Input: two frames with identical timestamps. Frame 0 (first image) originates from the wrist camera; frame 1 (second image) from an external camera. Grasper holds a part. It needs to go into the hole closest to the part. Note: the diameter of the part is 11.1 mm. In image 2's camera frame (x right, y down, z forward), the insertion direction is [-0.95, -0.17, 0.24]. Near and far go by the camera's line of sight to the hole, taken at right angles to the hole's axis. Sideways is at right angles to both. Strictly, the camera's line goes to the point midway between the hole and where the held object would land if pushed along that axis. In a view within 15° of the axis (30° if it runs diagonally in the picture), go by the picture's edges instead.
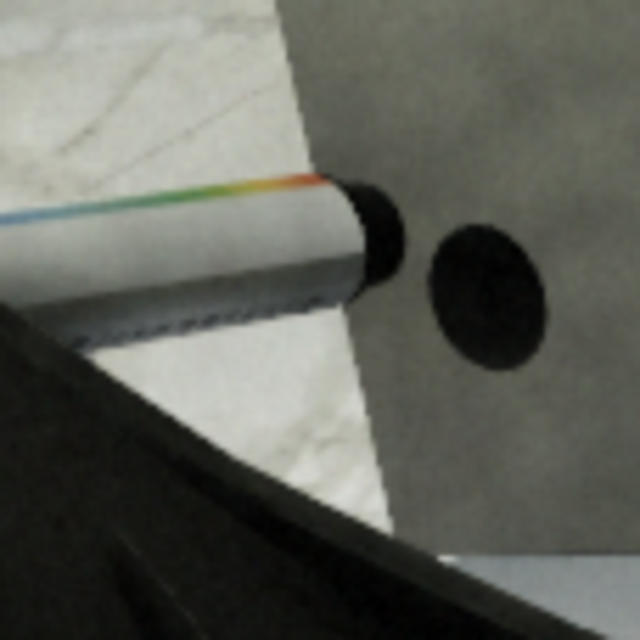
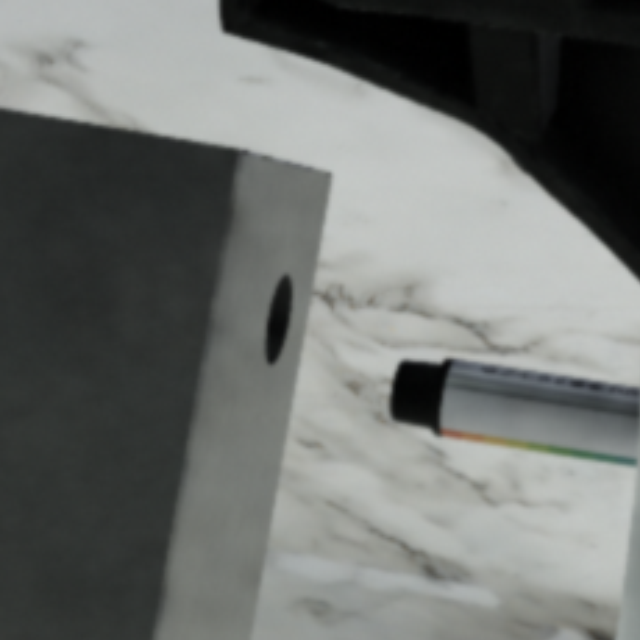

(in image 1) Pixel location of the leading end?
[367, 232]
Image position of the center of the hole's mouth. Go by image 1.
[486, 297]
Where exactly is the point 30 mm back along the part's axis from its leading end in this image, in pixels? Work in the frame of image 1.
[132, 268]
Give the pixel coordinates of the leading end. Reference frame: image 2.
[397, 390]
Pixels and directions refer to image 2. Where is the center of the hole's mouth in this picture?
[278, 319]
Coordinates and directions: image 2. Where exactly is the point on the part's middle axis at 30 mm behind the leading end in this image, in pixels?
[608, 423]
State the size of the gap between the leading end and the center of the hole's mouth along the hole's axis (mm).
19 mm
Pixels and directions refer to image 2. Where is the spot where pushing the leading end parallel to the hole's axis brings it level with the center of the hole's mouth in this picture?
[265, 366]
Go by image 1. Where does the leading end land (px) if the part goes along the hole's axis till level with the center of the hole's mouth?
[495, 218]
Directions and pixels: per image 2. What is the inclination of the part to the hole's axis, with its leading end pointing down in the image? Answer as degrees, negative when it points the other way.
1
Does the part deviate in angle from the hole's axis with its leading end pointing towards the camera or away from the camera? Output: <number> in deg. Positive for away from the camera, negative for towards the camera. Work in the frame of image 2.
0
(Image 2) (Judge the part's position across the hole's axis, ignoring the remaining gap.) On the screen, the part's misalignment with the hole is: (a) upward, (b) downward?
(b) downward
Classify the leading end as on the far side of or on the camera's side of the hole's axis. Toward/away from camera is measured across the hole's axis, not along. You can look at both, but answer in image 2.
camera's side
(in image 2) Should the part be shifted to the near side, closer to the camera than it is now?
No
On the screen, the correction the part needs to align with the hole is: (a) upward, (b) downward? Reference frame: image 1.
(b) downward
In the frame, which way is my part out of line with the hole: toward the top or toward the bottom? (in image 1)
top
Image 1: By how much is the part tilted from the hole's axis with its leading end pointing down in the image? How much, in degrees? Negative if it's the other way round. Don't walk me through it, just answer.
-1
